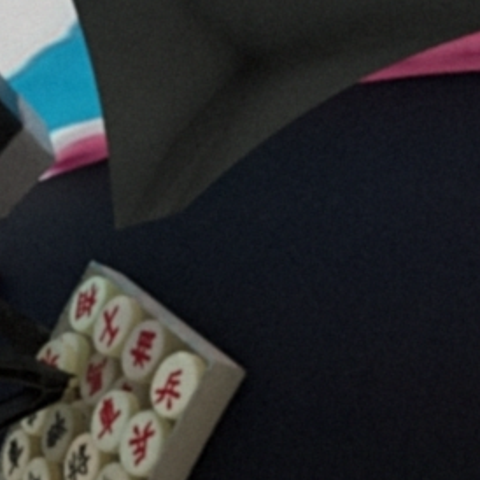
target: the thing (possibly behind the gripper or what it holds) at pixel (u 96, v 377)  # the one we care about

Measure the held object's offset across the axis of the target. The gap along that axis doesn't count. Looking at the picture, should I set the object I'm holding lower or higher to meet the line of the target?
higher
